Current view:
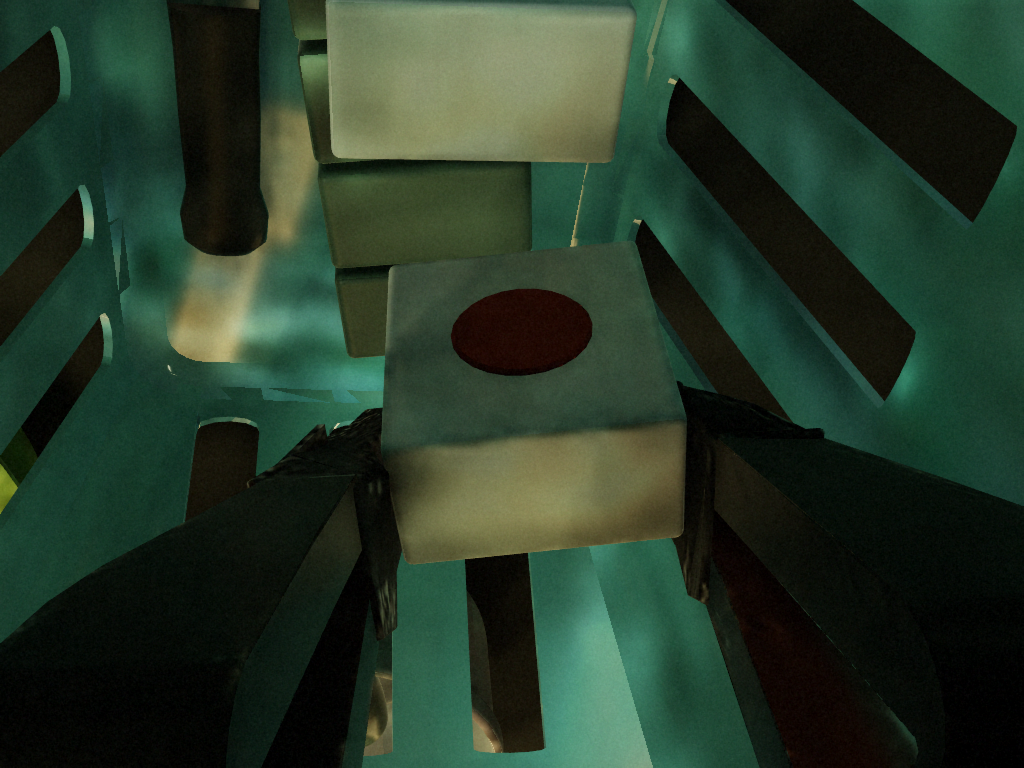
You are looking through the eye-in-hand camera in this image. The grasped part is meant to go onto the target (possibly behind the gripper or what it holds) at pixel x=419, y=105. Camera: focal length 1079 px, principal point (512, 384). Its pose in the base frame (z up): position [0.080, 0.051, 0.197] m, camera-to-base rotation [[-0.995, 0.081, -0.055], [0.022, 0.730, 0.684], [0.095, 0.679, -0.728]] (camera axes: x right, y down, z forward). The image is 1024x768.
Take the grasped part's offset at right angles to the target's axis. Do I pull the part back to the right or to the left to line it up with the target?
left
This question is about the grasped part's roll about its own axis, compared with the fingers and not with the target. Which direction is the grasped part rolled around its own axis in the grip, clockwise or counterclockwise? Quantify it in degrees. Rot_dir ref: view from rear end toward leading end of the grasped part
2.4 degrees counterclockwise
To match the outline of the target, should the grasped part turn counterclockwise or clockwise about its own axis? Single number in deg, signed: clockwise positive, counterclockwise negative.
3.1
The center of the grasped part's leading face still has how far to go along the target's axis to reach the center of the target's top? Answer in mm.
32 mm
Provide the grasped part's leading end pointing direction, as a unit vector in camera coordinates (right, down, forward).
[-0.06, -0.63, 0.78]
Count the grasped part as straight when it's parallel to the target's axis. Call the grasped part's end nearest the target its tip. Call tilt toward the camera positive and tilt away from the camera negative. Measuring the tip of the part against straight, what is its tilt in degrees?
-4.2°
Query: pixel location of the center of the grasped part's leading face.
(517, 308)
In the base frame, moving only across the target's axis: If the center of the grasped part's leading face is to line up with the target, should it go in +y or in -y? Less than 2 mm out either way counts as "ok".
-y
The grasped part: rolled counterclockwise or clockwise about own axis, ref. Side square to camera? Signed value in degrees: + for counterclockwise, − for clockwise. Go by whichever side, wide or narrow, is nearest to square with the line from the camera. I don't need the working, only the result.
-1.1
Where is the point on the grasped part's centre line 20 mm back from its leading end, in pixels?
(527, 394)
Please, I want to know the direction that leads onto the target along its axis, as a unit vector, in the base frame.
[0.00, 0.00, -1.00]
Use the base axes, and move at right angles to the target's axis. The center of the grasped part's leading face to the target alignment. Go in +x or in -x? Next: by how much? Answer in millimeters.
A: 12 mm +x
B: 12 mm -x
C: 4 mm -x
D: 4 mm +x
A
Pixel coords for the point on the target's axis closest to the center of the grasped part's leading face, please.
(426, 223)
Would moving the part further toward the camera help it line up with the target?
Yes
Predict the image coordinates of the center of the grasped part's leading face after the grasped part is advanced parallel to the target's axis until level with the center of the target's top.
(498, 187)
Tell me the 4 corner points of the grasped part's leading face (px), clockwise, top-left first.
(387, 262), (636, 236), (637, 350), (408, 374)
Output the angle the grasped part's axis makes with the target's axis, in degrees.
4.4
